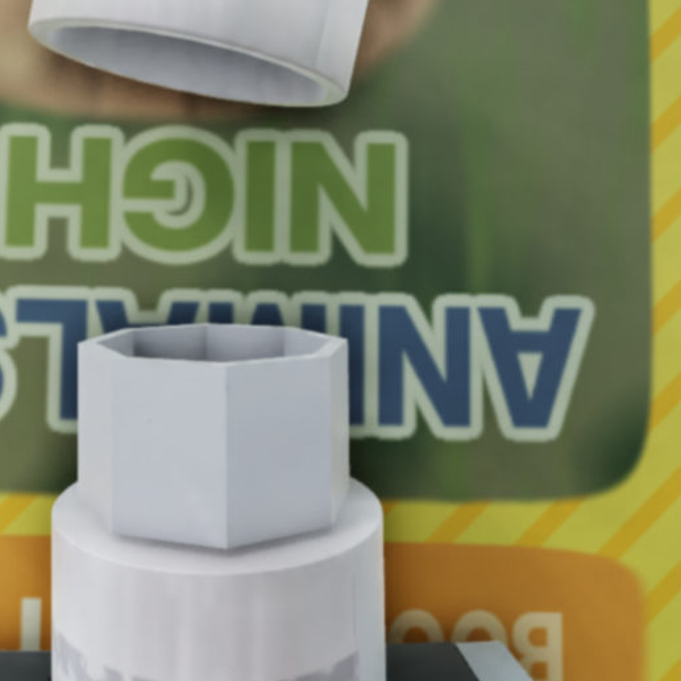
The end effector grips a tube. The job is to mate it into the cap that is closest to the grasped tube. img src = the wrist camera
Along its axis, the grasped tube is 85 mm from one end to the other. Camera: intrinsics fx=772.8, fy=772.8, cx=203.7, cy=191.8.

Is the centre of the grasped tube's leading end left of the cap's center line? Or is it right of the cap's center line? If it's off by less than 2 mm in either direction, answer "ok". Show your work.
Leading end at [214, 340], cap at [187, 69]
Gap along the axis ≈ 23.3 mm
Pushed straight in, it lands at [265, 84]
Its miss has a component of 79.3 px right
Scale that way ≈ 11.12 px/mm
Offset = 79.3 / 11.12 = 7.1 mm
=> right

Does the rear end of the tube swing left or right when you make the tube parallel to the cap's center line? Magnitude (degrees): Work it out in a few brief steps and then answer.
Leading end at [214, 340]
20 mm back along its center line: [216, 569]
If it were straight, that would be at [169, 562]
The difference has a component of 47.2 px right
At about 11.33 px/mm, that's 47.2 / 11.33 = 4.2 mm
Its rear end leans asin(4.2 / 20) = 12° that way, so its leading end points left
=> left, 12°

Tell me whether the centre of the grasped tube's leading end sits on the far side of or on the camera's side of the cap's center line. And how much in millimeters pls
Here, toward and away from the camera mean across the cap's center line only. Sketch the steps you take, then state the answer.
Leading end at [214, 340], cap at [187, 69]
Gap along the axis ≈ 23.3 mm
Pushed straight in, it lands at [265, 84]
Its miss has a component of 0.8 px towards the camera
Scale that way ≈ 1.93 px/mm
Offset = 0.8 / 1.93 = 0.4 mm
=> camera's side, 0.4 mm

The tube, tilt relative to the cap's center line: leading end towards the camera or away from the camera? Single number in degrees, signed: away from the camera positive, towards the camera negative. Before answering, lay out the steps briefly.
If it were straight, the tube would be seen about 99° from end-on
It's seen about 99° from end-on
Its rear end leans 99 - 99 = 0°
=> 0
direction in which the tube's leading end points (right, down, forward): [-0.01, -1.00, 0.04]
